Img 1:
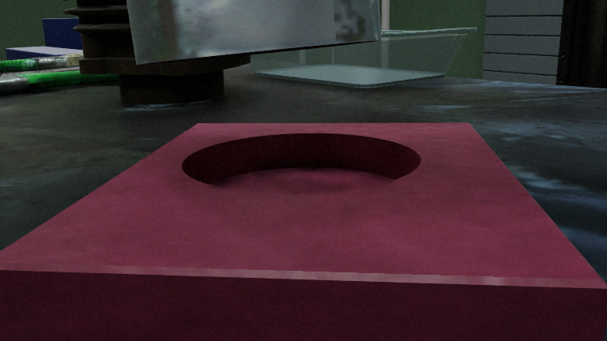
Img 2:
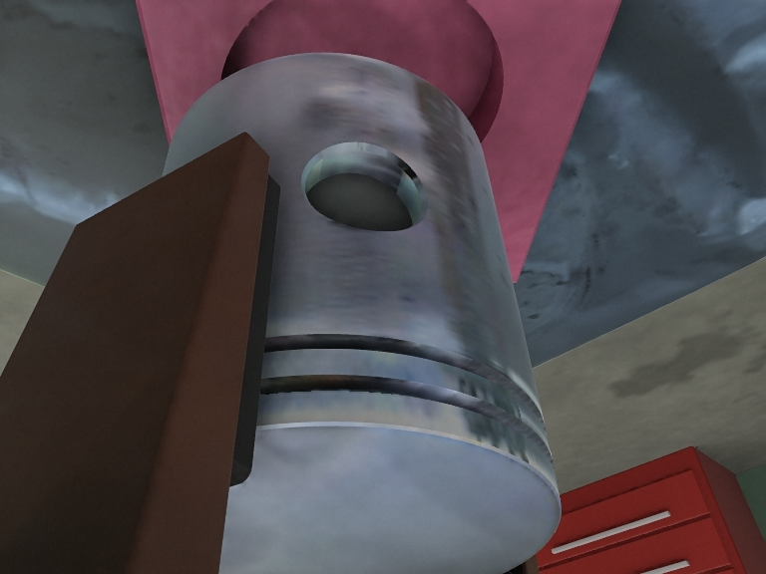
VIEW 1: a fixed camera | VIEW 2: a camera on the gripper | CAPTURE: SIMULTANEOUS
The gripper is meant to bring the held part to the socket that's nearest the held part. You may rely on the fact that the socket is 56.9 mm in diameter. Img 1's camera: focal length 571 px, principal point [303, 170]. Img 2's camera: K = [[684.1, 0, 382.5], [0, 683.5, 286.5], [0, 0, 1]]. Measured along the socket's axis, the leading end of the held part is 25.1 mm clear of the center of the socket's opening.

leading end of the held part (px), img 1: [260, 52]
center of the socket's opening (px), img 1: [301, 157]
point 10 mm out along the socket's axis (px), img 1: [300, 116]
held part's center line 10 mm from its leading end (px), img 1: [255, 8]
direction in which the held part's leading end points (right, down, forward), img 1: [0.10, 0.98, 0.20]
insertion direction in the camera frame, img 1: [0.02, 0.96, 0.27]
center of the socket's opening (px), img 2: [364, 105]
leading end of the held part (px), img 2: [329, 195]
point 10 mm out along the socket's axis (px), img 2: [369, 138]
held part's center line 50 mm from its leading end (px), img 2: [327, 452]
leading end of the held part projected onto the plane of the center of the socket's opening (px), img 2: [319, 106]
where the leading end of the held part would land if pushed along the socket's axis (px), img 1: [264, 156]
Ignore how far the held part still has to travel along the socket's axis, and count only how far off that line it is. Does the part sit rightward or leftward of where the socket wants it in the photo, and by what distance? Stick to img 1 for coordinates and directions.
Leftward, 8.9 mm
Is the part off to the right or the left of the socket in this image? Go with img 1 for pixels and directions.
The left
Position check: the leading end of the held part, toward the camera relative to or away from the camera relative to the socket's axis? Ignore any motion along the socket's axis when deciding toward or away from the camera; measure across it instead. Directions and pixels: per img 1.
away
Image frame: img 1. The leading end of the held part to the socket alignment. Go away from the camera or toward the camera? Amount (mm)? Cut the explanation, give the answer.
toward, 1.6 mm
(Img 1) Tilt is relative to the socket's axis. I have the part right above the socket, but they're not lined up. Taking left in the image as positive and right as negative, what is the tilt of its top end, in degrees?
4°
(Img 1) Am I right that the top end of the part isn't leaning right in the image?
Yes
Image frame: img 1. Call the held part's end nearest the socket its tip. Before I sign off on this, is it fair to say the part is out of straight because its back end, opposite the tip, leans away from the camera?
Yes
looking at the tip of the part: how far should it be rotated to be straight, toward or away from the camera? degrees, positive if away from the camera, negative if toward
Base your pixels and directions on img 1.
+4°
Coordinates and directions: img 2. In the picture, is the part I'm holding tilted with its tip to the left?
No
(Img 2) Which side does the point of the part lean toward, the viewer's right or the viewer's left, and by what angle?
The viewer's right, 4°
